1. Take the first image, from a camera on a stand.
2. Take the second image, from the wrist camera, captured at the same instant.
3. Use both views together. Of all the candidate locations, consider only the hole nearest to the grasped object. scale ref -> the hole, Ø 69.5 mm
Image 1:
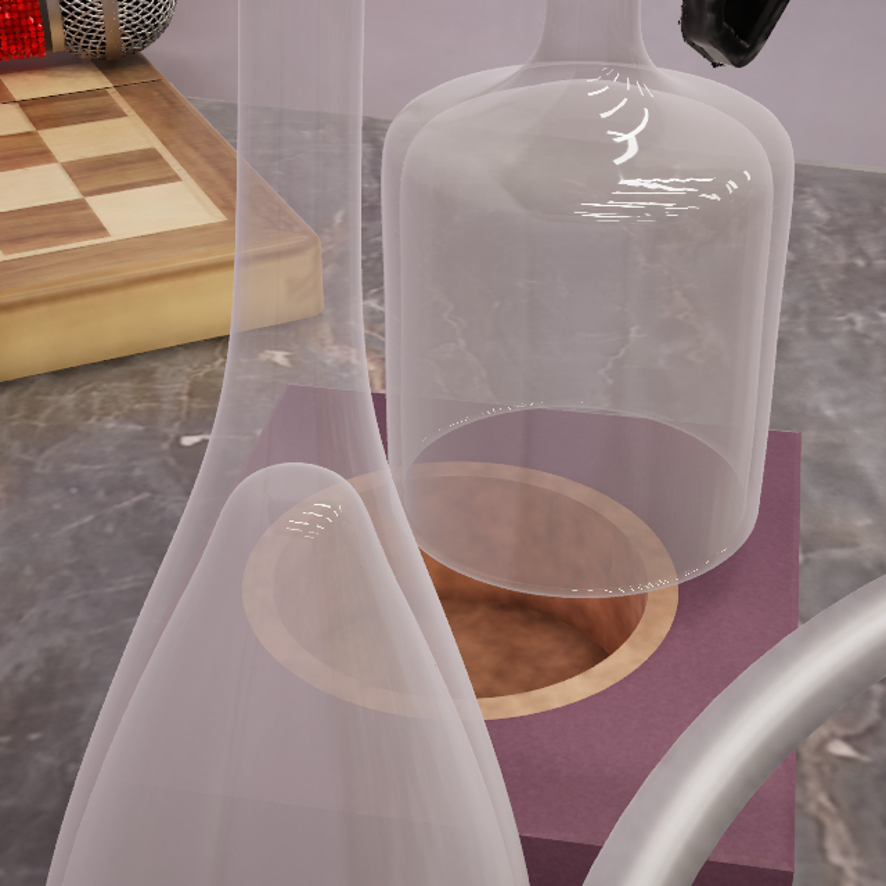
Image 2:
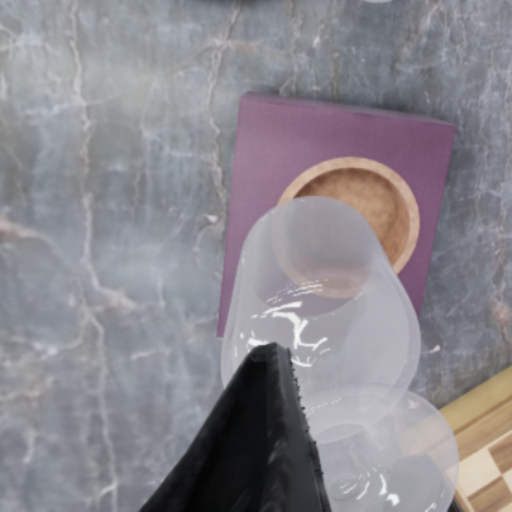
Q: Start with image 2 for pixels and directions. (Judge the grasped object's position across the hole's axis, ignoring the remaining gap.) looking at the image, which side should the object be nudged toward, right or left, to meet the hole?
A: right

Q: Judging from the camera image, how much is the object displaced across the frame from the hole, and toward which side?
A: 22 mm toward the left

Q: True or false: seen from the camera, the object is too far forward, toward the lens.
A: False
